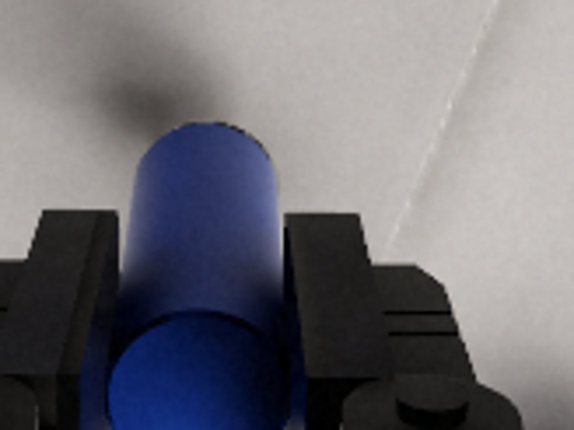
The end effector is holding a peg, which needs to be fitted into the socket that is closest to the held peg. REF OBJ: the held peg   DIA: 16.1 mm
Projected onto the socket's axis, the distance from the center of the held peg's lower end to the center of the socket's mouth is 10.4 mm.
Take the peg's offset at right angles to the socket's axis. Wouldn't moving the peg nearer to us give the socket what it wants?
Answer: No
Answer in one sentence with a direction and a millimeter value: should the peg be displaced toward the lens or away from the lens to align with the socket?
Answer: It should be displaced 4 mm away from the lens.
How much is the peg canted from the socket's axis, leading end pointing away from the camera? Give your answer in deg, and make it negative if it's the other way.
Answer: 0.0
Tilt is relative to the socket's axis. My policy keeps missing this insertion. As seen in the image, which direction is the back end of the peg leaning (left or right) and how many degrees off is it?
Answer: Left, 1.8 degrees
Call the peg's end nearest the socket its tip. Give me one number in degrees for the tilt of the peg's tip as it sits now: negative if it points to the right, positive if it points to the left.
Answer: -1.8°
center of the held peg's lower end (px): [205, 189]
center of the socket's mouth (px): [207, 188]
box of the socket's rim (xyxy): [136, 122, 277, 254]
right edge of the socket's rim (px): [278, 184]
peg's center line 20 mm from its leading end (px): [202, 260]
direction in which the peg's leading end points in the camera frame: [-0.02, -0.28, 0.96]
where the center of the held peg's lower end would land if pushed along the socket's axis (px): [203, 157]
